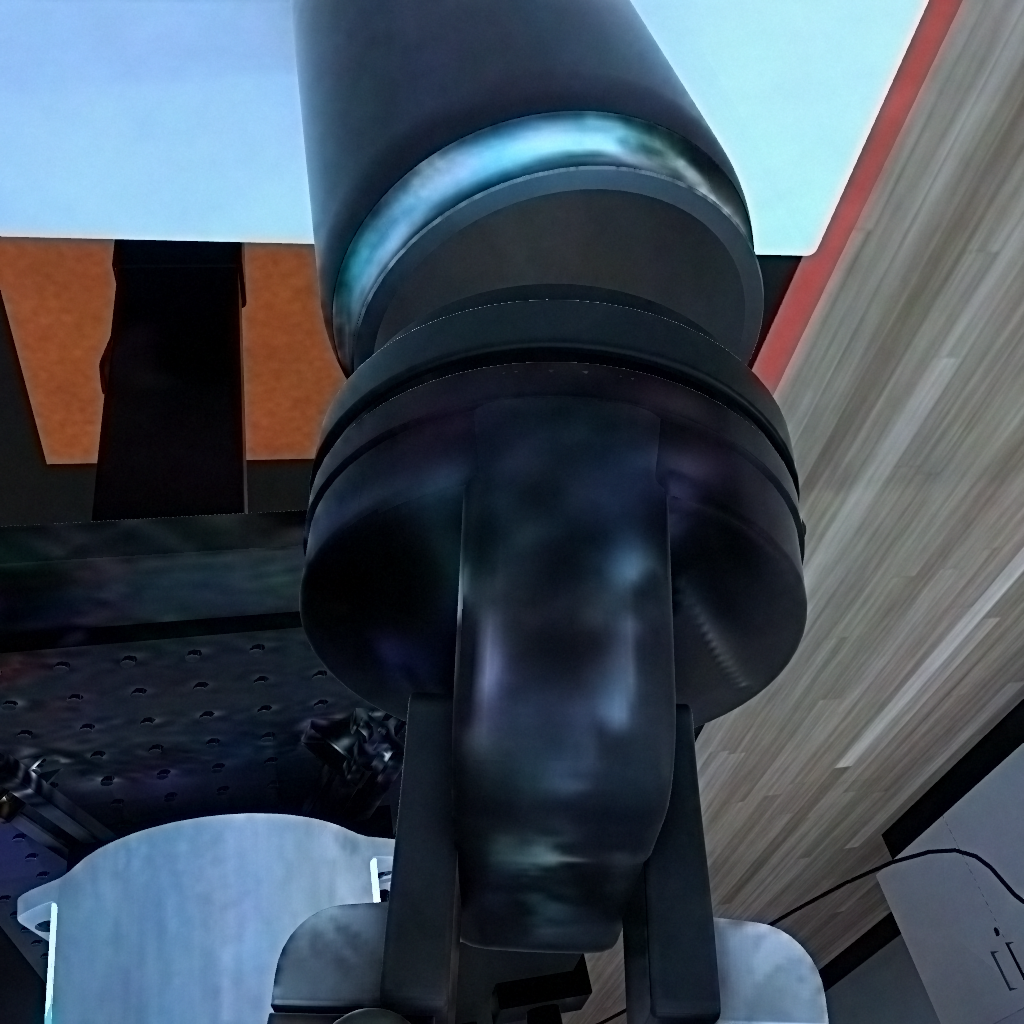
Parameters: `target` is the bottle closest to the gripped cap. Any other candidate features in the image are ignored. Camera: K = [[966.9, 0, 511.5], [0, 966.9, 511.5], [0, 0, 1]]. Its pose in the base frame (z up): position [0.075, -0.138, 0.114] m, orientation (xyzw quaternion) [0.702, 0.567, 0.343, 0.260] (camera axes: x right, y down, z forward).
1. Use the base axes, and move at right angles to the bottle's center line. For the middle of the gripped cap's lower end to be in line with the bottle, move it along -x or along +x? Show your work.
Move right ≈ 6.5 mm, along [-0.13, 0.99, 0.00]
Move farther from the camera ≈ 1.6 mm, along [0.99, 0.13, 0.00]
x: 6.5 × -0.13 + 1.6 × 0.99 = 0.7 mm
Answer: +x

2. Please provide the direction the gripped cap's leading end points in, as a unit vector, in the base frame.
[0.02, 0.22, -0.97]

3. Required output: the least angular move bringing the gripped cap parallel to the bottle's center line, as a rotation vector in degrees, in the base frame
[-13, 1, 0]

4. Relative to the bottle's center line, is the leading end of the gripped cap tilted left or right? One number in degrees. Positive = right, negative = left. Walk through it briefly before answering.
Leading end at [552, 449]
50 mm back along its center line: [549, 715]
If it were straight, that would be at [629, 707]
The difference has a component of 78.8 px left
At about 7.23 px/mm, that's 78.8 / 7.23 = 10.9 mm
Its tail end leans asin(10.9 / 50) = 13° that way, so its leading end points right
Answer: 13

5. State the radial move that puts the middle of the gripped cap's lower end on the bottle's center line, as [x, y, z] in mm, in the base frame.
[0.7, 6.6, 0.0]
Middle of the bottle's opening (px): [562, 359]
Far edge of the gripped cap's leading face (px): [590, 566]
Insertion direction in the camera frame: [-0.19, -0.75, 0.63]
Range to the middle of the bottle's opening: 18.2 cm
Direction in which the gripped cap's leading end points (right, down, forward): [0.04, -0.77, 0.63]
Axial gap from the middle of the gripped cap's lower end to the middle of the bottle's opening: 22.2 mm
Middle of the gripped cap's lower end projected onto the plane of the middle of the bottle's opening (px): [527, 364]
